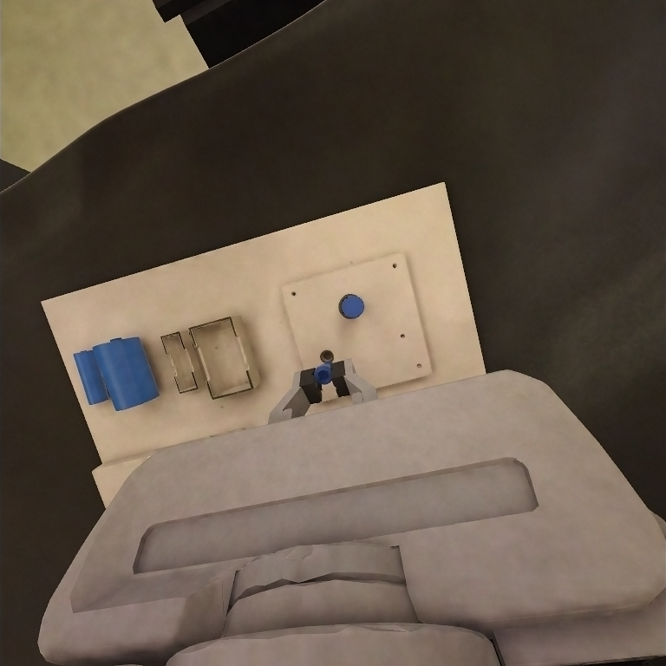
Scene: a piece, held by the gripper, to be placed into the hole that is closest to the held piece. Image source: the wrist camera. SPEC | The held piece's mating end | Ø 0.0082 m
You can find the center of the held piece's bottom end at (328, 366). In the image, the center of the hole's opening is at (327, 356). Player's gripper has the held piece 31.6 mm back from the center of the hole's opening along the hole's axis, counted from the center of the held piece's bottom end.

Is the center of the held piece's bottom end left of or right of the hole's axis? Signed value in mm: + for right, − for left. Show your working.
Leading end at (328, 366), hole at (327, 356)
Gap along the axis ≈ 31.6 mm
Pushed straight in, it lands at (330, 357)
Its miss has a component of 3.6 px right
Scale that way ≈ 1.12 px/mm
Offset = 3.6 / 1.12 = 3.2 mm
Final answer: 3.2
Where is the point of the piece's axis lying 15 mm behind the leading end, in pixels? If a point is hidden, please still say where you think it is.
(326, 370)
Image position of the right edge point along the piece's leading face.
(334, 366)
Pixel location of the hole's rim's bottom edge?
(327, 361)
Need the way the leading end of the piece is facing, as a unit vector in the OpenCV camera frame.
[0.11, -0.08, 0.99]
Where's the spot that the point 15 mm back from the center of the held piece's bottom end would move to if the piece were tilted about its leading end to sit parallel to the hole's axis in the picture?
(327, 371)
